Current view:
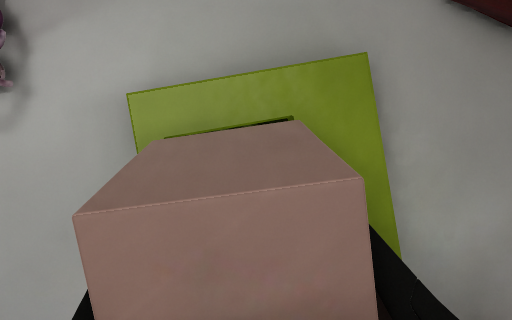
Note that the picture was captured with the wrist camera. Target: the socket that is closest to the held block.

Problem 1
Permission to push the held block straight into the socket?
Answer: Not yet. Tilt the held block's back end 9° toward the top of the picture, pivoting on its leading end. Move the held block 1.2 mm right and 1.5 mm toward the top of the picture. Then slide it straight in.

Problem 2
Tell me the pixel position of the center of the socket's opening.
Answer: (240, 189)

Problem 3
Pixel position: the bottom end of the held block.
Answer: (236, 200)

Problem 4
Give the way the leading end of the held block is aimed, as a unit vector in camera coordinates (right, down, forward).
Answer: [-0.04, -0.18, 0.98]

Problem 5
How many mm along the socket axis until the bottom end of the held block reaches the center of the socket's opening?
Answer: Unclear when looking along the axis: about 19 to 44 mm. A side view would help.

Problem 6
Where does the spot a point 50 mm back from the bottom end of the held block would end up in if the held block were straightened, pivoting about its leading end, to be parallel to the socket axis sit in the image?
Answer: (235, 217)

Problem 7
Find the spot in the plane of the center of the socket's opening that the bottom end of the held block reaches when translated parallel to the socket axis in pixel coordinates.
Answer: (237, 192)
